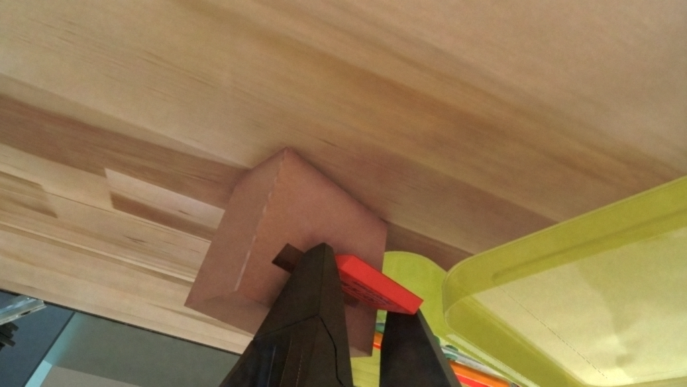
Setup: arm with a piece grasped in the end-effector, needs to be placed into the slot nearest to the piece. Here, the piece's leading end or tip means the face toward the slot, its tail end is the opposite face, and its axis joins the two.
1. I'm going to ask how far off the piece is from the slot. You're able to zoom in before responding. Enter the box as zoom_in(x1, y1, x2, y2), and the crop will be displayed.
zoom_in(230, 147, 470, 387)
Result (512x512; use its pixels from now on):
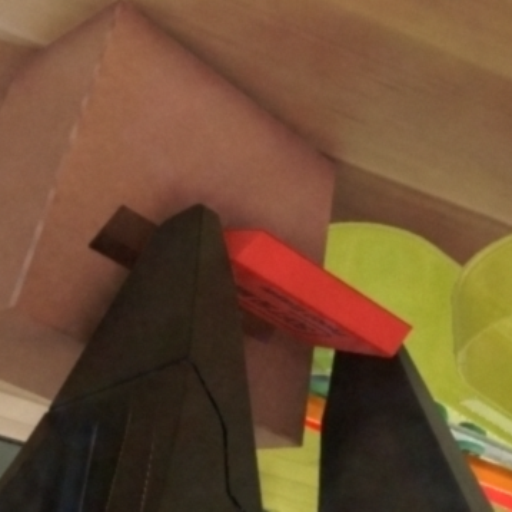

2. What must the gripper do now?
Tilt the piece's tail end 11° toward the top of the picture and 8° further from the camera, pivoting on its leading end. Move the piece 4.4 mm toward the top of the picture and 10.5 mm nearer to the camera. Then slide it straight in.

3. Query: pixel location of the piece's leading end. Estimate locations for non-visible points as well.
(252, 290)

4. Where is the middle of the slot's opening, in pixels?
(198, 278)

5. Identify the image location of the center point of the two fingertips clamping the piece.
(290, 275)

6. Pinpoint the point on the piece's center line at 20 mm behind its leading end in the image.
(331, 297)

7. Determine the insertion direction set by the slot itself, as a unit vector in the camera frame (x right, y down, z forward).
[-0.71, 0.31, 0.63]

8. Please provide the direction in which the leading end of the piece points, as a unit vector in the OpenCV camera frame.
[-0.65, 0.13, 0.75]

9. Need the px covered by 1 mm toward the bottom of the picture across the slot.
5.8

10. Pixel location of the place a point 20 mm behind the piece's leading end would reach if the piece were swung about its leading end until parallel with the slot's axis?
(337, 271)

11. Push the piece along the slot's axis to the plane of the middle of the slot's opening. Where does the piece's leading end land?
(242, 292)
